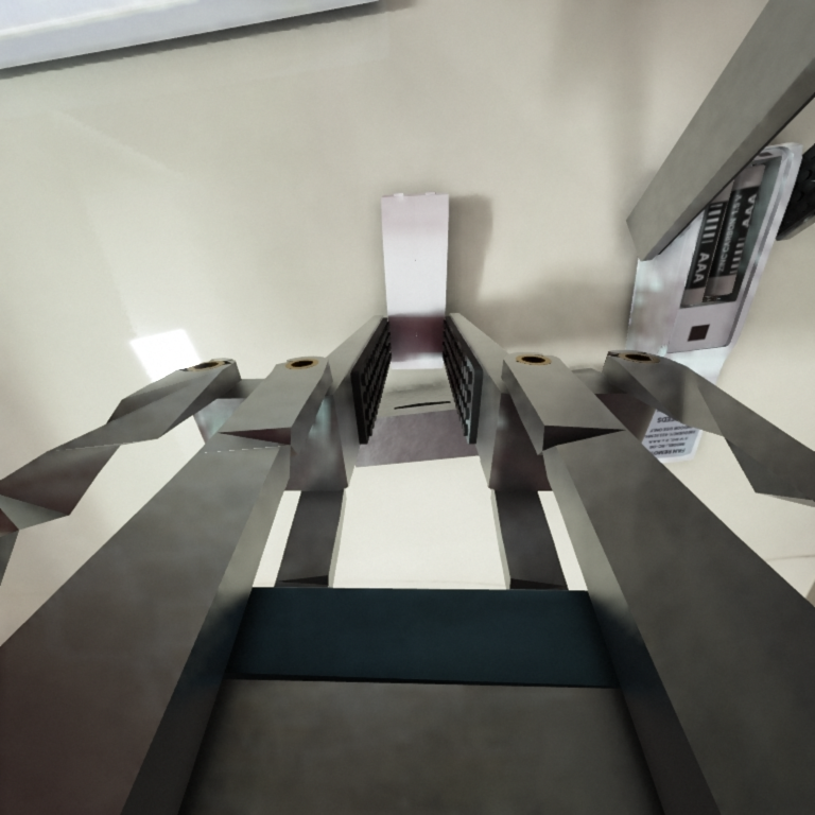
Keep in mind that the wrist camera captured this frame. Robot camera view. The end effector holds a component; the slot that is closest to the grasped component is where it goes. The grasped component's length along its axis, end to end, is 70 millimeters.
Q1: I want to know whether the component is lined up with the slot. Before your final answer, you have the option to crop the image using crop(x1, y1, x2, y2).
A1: crop(280, 120, 600, 440)
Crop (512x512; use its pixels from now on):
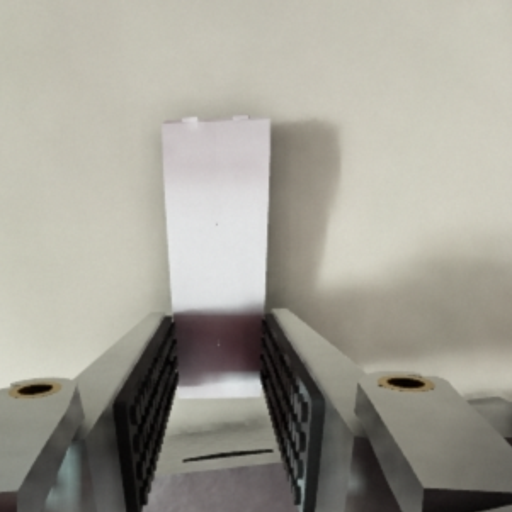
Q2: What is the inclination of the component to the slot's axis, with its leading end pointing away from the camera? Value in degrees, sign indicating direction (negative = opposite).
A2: 8
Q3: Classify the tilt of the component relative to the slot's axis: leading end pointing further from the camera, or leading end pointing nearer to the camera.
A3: Further
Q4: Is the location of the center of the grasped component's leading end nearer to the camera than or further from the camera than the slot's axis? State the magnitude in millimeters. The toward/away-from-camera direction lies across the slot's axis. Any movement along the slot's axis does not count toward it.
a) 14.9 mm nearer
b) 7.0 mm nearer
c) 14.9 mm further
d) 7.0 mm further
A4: c
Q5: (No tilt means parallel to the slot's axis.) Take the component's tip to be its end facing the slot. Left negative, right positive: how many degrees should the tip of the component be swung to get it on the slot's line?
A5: 6°
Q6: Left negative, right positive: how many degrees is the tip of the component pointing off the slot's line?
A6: -6°
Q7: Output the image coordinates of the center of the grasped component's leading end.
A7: (219, 396)
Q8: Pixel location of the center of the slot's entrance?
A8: (227, 454)
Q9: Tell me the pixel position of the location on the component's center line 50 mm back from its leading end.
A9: (216, 212)
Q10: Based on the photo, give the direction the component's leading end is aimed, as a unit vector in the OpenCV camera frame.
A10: [0.03, 0.88, 0.48]
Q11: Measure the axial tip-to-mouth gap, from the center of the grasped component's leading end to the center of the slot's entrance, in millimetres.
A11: 13.8 mm
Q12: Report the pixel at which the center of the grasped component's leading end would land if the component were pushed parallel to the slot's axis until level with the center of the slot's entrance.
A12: (224, 438)
